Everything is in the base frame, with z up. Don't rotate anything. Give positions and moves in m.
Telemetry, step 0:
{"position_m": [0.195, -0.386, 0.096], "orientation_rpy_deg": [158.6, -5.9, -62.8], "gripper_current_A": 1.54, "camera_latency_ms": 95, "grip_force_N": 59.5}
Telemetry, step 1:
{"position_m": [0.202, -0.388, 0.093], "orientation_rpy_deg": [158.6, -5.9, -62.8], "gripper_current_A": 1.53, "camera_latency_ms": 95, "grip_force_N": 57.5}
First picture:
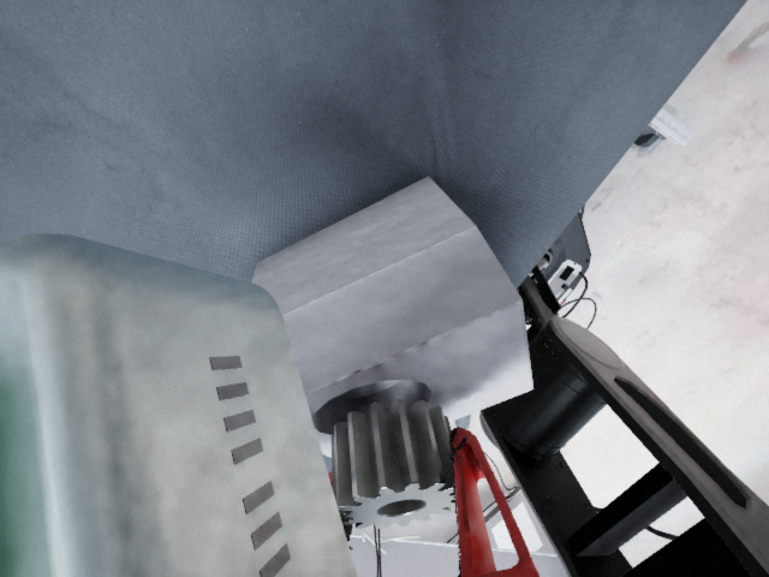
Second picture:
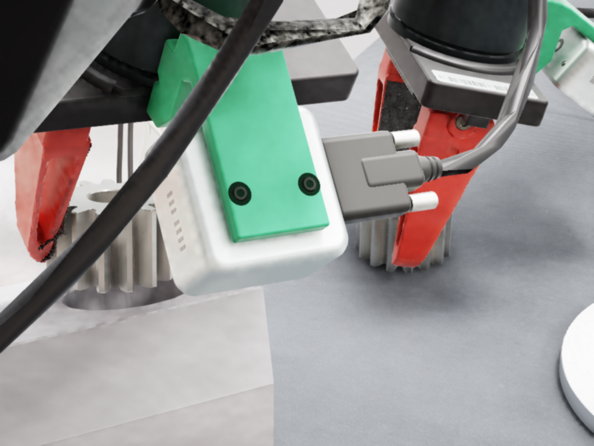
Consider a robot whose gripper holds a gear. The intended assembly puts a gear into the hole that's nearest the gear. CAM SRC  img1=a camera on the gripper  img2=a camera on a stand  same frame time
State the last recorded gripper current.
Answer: 1.53 A
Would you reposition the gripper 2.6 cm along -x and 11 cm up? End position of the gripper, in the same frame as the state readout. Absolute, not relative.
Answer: [0.176, -0.388, 0.203]
